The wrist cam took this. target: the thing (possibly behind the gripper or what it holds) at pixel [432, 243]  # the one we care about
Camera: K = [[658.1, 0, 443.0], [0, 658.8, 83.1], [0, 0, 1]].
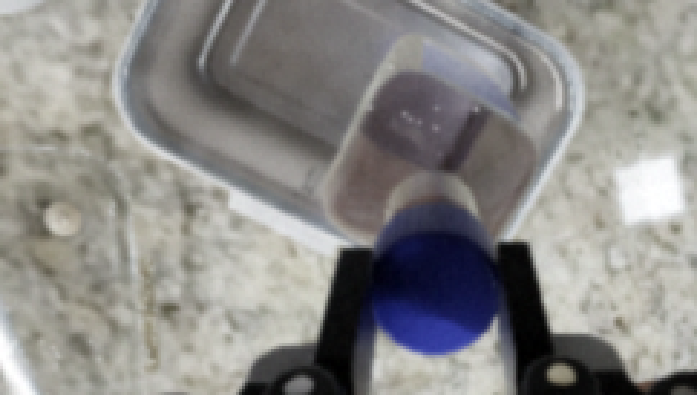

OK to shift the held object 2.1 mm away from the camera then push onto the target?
No. That move goes the wrong way. Shift the held object 2.1 mm towards the camera. Then slide it straight on.

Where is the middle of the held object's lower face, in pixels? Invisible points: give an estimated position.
[434, 262]

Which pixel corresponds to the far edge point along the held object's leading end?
[436, 320]

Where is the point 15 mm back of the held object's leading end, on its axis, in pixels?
[434, 292]

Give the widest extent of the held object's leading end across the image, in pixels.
126 px

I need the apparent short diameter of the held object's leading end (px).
117 px

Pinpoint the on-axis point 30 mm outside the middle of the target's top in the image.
[434, 303]

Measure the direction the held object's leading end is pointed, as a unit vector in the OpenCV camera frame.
[-0.02, -0.18, 0.98]

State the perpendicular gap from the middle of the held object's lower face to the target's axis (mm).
2.1 mm
